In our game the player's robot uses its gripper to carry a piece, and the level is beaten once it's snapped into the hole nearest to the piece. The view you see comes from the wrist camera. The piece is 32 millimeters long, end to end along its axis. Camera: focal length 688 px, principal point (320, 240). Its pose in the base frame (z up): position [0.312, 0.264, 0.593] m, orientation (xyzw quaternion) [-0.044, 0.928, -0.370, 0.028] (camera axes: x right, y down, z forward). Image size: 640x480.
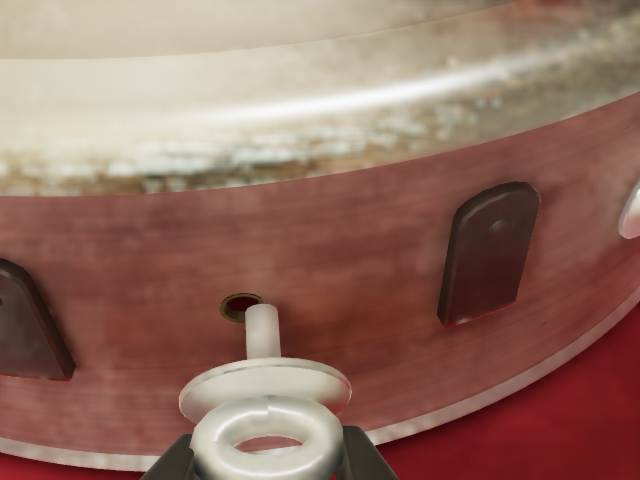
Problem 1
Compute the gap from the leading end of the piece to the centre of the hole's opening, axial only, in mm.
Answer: 0.6 mm
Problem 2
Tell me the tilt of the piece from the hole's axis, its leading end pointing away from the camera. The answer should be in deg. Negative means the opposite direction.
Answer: -8
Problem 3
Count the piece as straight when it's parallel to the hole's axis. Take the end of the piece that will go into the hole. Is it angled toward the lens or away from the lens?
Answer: Toward the lens
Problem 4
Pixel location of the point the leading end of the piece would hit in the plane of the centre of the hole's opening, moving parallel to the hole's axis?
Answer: (261, 309)
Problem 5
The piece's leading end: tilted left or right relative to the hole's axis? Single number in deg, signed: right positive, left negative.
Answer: +1
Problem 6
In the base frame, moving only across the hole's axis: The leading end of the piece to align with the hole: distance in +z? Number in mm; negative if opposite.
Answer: +0.5
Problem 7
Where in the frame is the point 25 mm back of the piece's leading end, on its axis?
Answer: (269, 455)
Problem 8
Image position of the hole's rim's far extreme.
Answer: (243, 320)
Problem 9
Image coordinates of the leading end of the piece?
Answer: (261, 311)
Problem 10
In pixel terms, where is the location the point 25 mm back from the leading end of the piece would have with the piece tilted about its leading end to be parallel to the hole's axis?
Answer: (271, 446)
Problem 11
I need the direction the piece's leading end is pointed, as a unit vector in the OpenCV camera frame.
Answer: [-0.10, -0.81, 0.58]
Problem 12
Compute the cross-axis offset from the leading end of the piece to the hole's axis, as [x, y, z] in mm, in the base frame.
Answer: [3.0, 0.7, 0.5]
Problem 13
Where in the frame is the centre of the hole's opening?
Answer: (243, 309)
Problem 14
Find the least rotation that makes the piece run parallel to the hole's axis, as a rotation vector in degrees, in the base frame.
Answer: [8, 2, 1]
